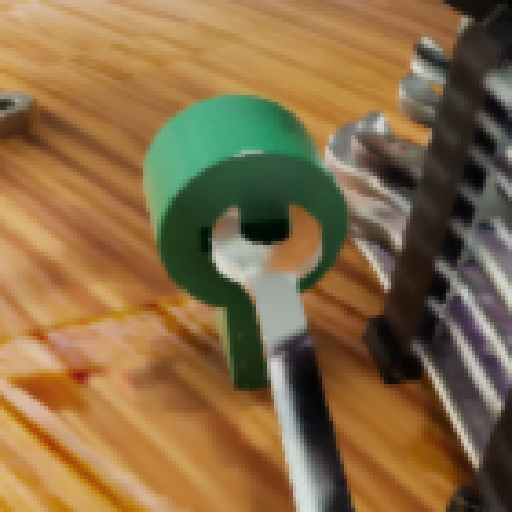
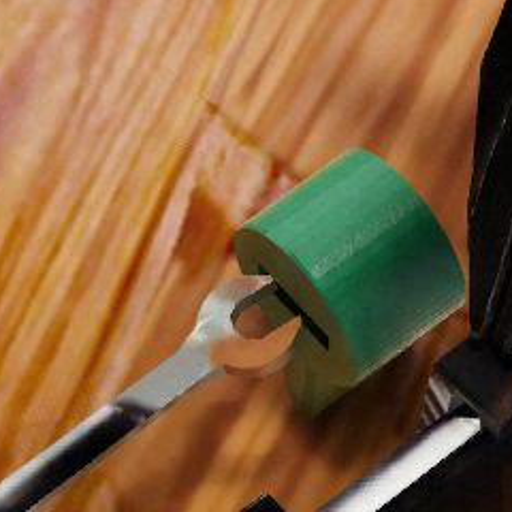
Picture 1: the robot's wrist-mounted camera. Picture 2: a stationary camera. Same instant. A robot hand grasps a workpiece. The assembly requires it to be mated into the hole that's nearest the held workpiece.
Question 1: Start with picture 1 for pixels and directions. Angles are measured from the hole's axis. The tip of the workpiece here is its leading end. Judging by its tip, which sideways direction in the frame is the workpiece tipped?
Right
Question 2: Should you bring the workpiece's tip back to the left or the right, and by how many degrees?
The left, 6°
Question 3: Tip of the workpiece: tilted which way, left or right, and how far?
6° to the right
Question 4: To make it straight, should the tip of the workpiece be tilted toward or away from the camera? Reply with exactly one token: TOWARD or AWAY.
AWAY
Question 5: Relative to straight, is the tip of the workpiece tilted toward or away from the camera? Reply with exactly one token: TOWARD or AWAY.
TOWARD
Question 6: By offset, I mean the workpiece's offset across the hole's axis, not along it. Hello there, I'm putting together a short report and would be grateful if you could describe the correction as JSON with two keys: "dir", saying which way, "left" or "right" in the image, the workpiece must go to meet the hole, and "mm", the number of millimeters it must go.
{"dir": "left", "mm": 2.3}
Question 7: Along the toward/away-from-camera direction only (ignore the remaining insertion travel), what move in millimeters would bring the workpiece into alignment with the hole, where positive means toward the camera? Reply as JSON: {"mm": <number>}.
{"mm": -4.8}
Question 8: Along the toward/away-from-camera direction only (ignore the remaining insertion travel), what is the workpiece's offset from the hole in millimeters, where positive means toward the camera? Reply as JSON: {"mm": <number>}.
{"mm": 4.8}
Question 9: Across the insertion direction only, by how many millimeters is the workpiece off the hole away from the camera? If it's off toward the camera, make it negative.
-4.8 mm
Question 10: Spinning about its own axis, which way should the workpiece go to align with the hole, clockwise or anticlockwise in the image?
It should go clockwise.
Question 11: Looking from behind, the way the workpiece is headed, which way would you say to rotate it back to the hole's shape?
Clockwise.
